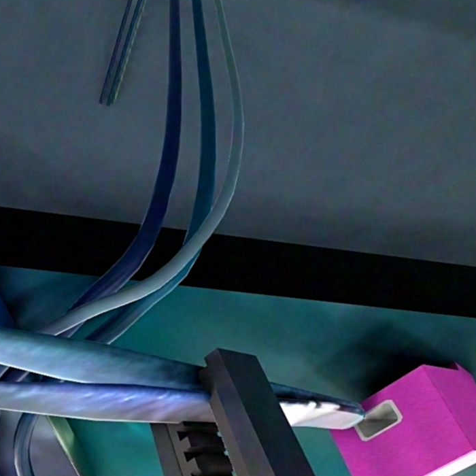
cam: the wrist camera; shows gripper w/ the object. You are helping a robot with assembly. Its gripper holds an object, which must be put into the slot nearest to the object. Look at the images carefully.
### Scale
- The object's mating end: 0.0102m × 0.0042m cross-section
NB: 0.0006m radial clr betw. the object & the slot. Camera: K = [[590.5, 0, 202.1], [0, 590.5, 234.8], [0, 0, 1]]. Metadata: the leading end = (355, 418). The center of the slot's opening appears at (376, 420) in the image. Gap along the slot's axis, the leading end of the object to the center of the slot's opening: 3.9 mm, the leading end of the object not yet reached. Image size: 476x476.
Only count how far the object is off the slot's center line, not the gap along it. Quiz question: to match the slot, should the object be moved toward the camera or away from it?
Toward it

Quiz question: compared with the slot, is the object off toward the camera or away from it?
Away from it

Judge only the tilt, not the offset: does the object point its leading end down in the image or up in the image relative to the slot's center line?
Down

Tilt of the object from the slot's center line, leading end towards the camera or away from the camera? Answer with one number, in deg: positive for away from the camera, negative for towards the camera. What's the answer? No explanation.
-1

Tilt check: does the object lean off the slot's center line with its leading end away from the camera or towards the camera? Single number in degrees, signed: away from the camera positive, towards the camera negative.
-1
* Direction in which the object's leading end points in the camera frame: [0.66, 0.28, 0.70]
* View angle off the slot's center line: 25°
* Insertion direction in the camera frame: [0.65, 0.22, 0.73]
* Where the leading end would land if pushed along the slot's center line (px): (361, 417)
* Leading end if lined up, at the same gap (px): (370, 420)
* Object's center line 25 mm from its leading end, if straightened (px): (306, 418)
